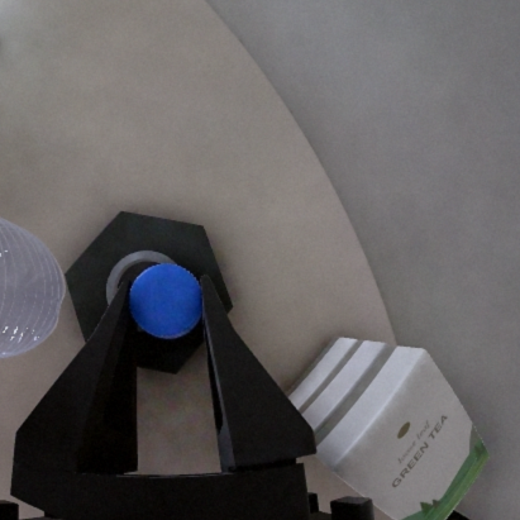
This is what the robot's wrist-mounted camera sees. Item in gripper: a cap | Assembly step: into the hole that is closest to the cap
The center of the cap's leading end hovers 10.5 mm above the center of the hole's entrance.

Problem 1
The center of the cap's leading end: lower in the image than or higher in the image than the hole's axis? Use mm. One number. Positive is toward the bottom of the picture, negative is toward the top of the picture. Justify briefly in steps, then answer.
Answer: Leading end at [168, 303], hole at [145, 290]
Gap along the axis ≈ 10.5 mm
Pushed straight in, it lands at [168, 304]
Its miss has a component of 12.9 px toward the bottom of the picture
Scale that way ≈ 2.19 px/mm
Offset = 12.9 / 2.19 = 5.9 mm
Final answer: 5.9
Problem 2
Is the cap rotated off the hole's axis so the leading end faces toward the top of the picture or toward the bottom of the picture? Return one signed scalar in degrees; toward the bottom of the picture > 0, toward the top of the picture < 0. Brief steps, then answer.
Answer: Leading end at [168, 303]
10 mm back along its center line: [165, 299]
If it were straight, that would be at [167, 303]
The difference has a component of 3.2 px toward the top of the picture
At about 2.57 px/mm, that's 3.2 / 2.57 = 1.2 mm
Its back end leans asin(1.2 / 10) = 7° that way, so its leading end points toward the bottom of the picture
Final answer: 7
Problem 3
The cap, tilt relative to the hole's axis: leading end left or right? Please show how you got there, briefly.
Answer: Leading end at [168, 303]
10 mm back along its center line: [165, 299]
If it were straight, that would be at [167, 303]
The difference has a component of 1.7 px left
At about 2.57 px/mm, that's 1.7 / 2.57 = 0.7 mm
Its back end leans asin(0.7 / 10) = 4° that way, so its leading end points right
Final answer: right
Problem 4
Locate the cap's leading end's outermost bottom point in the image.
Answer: [167, 338]
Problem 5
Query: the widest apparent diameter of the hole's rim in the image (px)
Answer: 66 px
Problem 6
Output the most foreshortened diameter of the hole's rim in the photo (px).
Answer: 65 px
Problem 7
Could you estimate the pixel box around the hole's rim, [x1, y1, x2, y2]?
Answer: [113, 258, 178, 323]
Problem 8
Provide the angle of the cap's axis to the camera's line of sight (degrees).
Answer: 10°
